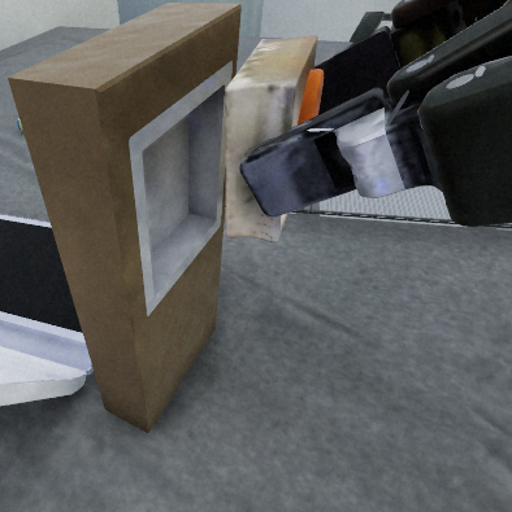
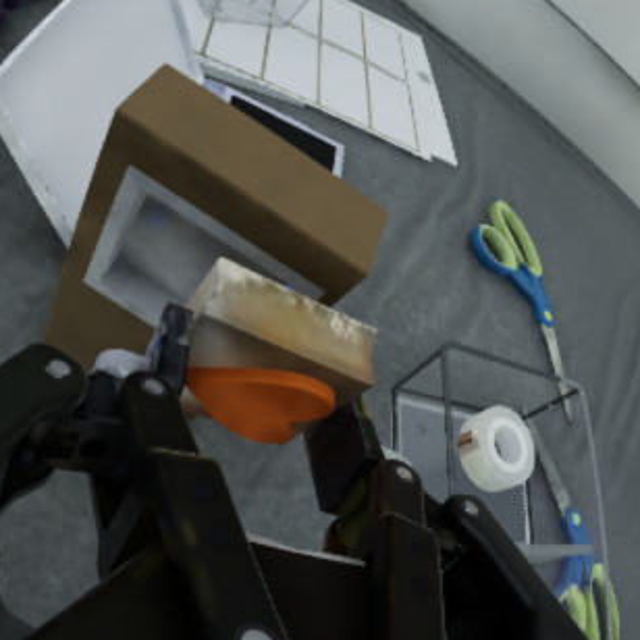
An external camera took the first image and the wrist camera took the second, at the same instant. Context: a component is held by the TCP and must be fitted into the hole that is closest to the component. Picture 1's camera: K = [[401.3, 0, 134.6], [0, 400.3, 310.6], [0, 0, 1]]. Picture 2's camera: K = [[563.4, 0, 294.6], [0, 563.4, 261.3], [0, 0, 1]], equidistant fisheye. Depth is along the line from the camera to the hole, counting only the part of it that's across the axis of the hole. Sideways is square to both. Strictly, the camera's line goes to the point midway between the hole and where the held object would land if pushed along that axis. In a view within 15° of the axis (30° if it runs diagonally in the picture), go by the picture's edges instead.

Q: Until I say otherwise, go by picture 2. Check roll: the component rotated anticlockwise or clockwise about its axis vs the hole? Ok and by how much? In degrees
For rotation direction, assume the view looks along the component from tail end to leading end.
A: 0 deg

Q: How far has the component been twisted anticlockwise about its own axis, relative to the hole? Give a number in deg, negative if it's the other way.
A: 0

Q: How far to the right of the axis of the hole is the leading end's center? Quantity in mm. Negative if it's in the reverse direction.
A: 26

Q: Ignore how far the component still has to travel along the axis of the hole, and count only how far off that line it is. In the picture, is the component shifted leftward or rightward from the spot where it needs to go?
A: It's shifted rightward.

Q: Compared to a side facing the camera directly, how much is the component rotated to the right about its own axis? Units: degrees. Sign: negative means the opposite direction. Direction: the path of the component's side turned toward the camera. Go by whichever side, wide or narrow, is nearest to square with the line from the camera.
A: 20
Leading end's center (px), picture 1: [242, 140]
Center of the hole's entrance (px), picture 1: [188, 194]
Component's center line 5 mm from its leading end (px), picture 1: [257, 140]
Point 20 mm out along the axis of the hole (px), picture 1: [243, 208]
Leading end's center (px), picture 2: [260, 337]
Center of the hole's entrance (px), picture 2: [187, 286]
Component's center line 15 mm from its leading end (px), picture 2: [251, 381]
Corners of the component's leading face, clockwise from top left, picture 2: [220, 254], [378, 329], [290, 398], [158, 343]
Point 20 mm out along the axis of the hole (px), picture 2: [158, 335]
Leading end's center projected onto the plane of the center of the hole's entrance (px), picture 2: [269, 316]
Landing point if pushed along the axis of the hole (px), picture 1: [220, 137]

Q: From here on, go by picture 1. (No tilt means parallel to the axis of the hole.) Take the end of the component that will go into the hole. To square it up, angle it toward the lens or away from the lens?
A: Away from the lens
